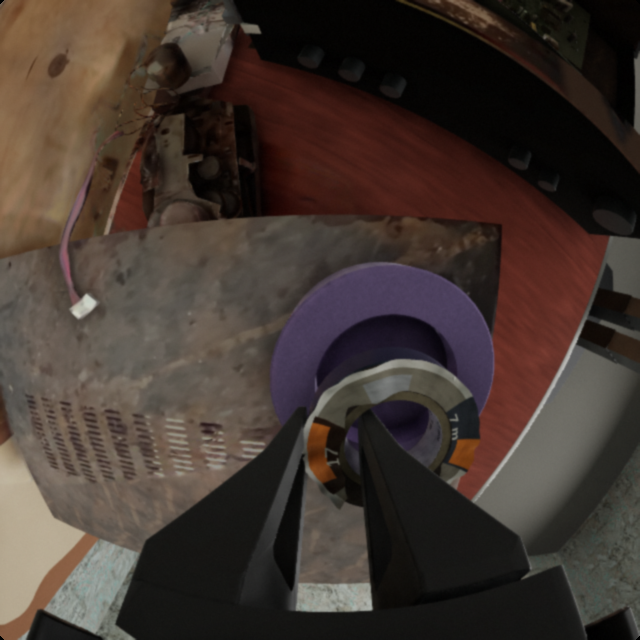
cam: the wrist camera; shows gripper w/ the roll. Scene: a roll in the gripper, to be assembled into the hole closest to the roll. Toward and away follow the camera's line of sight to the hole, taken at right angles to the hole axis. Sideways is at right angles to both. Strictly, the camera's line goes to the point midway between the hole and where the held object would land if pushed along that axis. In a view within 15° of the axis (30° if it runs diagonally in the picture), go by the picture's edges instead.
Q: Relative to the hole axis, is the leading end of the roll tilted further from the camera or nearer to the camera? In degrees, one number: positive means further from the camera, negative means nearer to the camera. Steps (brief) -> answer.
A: If it were straight, the roll would be seen about 33° from end-on
It's seen about 29° from end-on
Its tail end leans 33 - 29 = 4° nearer to the camera, so its leading end points further from the camera
Final answer: 4

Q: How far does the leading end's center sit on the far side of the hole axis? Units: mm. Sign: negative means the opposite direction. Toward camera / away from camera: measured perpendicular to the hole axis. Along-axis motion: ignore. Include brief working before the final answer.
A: Leading end at (386, 422), hole at (388, 386)
Gap along the axis ≈ 15.6 mm
Pushed straight in, it lands at (380, 403)
Its miss has a component of 13.0 px further from the camera
Scale that way ≈ 2.01 px/mm
Offset = 13.0 / 2.01 = 6.5 mm
Final answer: 6.5
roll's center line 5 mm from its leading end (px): (388, 428)
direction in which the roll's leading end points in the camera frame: [0.05, -0.15, 0.99]
